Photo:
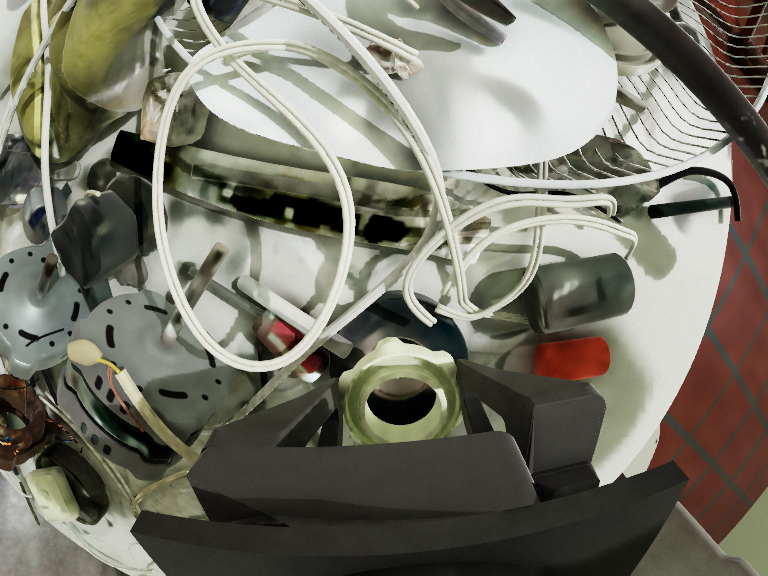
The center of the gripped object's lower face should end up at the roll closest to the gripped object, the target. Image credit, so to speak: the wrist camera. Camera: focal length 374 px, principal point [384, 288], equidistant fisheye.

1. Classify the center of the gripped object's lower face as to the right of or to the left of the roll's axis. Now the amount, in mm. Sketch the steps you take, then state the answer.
Leading end at [401, 395], roll at [399, 367]
Gap along the axis ≈ 42.8 mm
Pushed straight on, it lands at [398, 358]
Its miss has a component of 0.7 px left
Scale that way ≈ 1.86 px/mm
Offset = 0.7 / 1.86 = 0.4 mm
Answer: 0.4 mm left
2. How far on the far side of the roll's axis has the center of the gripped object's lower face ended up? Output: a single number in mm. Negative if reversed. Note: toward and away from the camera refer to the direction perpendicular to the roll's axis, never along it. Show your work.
Leading end at [401, 395], roll at [399, 367]
Gap along the axis ≈ 42.8 mm
Pushed straight on, it lands at [398, 358]
Its miss has a component of 9.1 px to the near side
Scale that way ≈ 1.7 px/mm
Offset = 9.1 / 1.7 = 5.4 mm
Answer: -5.4
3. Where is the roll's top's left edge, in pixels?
[328, 373]
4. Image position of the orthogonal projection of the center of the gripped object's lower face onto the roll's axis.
[403, 405]
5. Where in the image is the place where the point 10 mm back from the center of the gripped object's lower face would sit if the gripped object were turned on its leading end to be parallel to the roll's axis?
[402, 406]
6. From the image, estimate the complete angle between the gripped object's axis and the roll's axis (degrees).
0
